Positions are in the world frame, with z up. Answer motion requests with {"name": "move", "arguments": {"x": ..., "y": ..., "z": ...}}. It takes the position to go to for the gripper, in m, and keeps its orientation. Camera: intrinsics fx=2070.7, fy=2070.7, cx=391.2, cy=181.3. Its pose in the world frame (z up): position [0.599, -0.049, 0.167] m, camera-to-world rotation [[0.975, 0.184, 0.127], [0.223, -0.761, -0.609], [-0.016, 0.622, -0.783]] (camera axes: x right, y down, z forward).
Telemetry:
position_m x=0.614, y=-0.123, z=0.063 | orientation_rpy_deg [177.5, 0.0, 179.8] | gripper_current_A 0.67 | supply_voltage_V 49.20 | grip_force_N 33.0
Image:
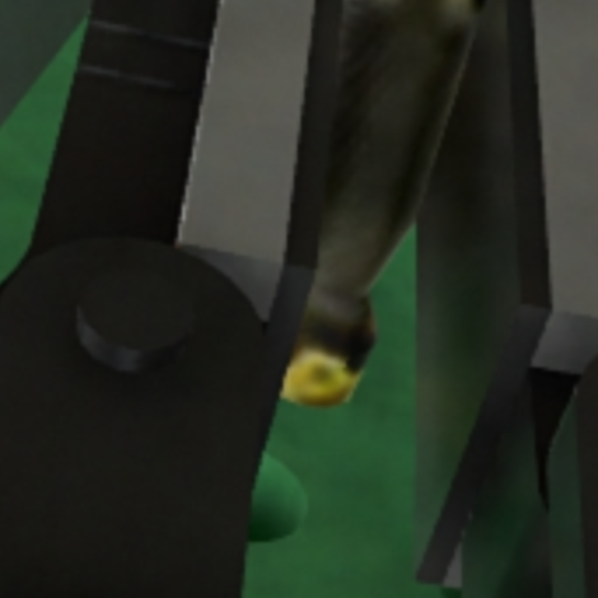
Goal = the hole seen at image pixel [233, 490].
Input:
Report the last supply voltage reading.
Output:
49.20 V
